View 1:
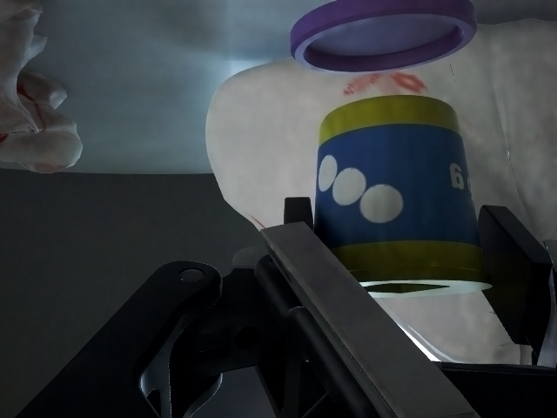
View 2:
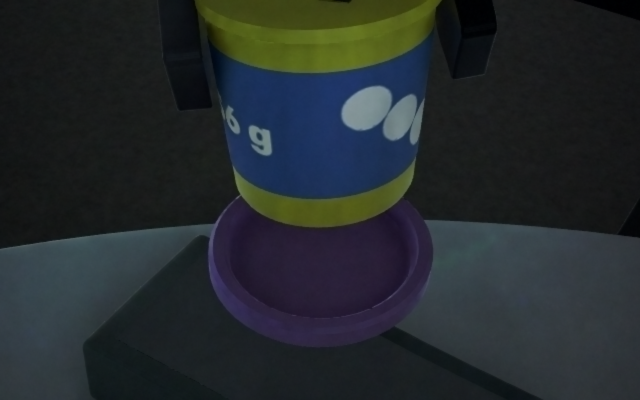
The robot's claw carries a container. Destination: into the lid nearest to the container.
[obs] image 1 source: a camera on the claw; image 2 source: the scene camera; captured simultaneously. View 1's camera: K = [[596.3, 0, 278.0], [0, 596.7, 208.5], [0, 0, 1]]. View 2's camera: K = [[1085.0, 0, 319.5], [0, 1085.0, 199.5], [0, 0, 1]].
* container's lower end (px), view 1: [387, 121]
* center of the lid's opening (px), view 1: [381, 47]
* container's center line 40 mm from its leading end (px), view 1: [394, 263]
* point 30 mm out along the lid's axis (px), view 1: [389, 153]
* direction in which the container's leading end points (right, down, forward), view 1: [-0.01, -0.97, 0.23]
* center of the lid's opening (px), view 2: [320, 242]
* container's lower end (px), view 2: [325, 177]
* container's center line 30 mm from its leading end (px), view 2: [319, 50]
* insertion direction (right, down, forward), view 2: [-0.03, 0.72, 0.70]
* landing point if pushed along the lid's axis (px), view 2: [322, 244]
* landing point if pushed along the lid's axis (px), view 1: [381, 48]
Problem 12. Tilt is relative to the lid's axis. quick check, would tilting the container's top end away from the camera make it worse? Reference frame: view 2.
yes
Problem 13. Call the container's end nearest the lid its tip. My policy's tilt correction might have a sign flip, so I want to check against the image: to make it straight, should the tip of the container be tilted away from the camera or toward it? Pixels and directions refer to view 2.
The tip should be tilted away from the camera.
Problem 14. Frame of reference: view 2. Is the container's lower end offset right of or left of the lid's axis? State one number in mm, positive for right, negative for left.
0.3
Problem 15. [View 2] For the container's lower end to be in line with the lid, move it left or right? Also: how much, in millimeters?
left, 0.3 mm
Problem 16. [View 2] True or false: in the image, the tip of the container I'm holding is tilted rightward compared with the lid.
True
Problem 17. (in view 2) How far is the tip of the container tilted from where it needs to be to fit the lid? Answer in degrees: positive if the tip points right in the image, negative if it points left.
+4°
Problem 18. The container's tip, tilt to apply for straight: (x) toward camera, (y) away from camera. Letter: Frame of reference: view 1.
x
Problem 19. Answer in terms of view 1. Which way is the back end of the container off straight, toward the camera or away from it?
Toward the camera, by 10°.
